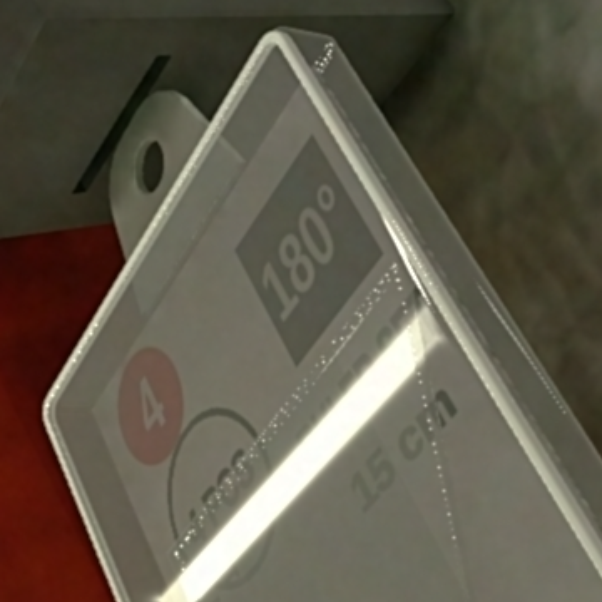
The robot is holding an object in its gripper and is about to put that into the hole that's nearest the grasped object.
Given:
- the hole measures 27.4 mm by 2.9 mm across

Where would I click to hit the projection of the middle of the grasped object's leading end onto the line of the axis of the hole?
(122, 133)
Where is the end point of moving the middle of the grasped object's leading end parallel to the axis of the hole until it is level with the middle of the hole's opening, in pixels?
(129, 119)
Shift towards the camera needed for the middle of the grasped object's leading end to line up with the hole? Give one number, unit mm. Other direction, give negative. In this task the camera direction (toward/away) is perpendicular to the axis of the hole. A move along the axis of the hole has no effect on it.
-0.4
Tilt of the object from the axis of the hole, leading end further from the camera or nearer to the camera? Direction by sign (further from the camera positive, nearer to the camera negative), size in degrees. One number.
12
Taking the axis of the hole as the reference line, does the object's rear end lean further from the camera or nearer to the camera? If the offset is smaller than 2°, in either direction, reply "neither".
nearer
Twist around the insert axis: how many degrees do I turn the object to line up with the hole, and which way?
2°, counterclockwise
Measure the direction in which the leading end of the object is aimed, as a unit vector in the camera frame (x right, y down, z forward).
[-0.37, -0.80, 0.47]
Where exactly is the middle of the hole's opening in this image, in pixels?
(119, 127)
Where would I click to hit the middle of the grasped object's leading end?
(132, 125)
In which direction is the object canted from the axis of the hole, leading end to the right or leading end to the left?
right
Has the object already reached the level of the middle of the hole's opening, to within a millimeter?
yes
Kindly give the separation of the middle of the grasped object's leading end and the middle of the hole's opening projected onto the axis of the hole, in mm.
1.0 mm
